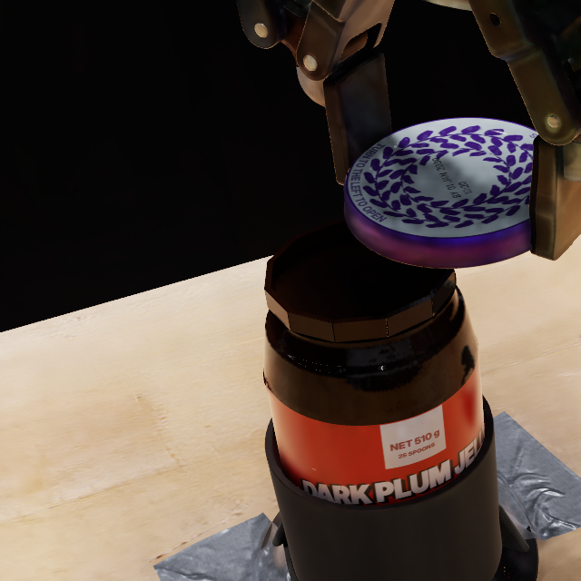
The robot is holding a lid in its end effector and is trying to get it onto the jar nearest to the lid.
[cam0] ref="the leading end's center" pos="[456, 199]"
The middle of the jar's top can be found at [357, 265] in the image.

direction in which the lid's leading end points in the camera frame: [0.15, 0.77, 0.62]
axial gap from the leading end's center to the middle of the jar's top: 21.1 mm
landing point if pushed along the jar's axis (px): [460, 259]
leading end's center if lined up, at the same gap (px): [350, 206]

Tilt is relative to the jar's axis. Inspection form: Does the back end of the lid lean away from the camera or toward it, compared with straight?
The back end leans 4° toward the camera.

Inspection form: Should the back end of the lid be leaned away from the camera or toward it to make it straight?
The back end should be leaned 4° away from the camera.

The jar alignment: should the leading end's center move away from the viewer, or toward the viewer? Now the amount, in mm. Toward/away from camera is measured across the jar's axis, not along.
away, 2.4 mm
